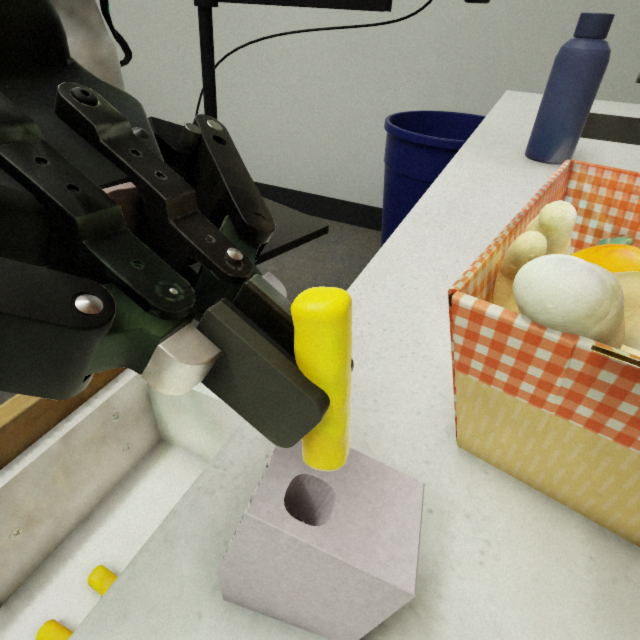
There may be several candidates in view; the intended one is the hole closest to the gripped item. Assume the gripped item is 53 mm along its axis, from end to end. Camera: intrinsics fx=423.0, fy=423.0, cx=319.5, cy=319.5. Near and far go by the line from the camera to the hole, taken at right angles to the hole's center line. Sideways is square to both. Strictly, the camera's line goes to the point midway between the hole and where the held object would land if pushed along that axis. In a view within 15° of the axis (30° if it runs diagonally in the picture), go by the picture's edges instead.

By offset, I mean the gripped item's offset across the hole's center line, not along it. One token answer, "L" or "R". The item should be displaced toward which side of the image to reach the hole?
R

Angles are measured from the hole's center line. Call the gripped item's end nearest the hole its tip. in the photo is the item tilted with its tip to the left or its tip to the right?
right
